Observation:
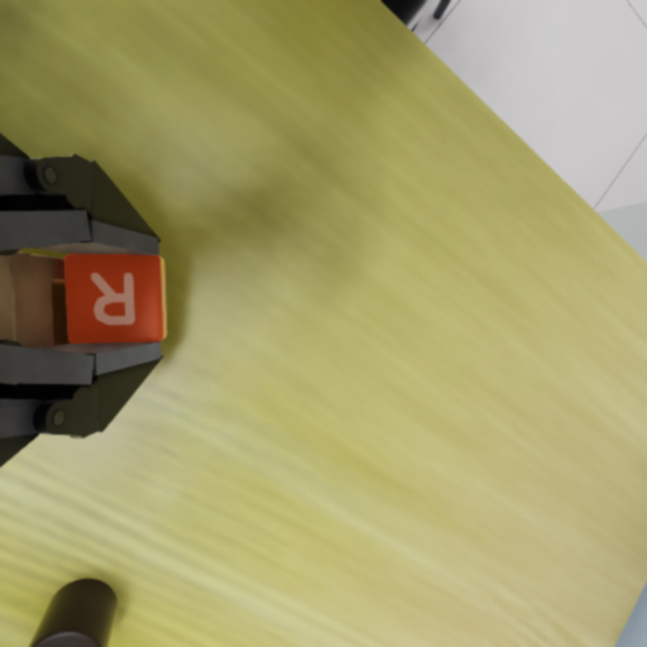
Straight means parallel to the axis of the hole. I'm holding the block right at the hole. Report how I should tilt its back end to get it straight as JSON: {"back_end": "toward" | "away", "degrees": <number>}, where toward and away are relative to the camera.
{"back_end": "toward", "degrees": 12}
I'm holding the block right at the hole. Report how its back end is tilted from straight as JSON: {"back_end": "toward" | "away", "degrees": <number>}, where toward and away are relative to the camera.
{"back_end": "away", "degrees": 12}
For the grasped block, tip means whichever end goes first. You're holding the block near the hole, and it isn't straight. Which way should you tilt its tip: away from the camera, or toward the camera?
away
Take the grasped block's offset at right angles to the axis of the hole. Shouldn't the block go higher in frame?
No
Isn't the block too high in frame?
Yes
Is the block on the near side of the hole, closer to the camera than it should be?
No
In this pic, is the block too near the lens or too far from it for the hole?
Too far
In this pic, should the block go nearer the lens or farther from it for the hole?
Nearer
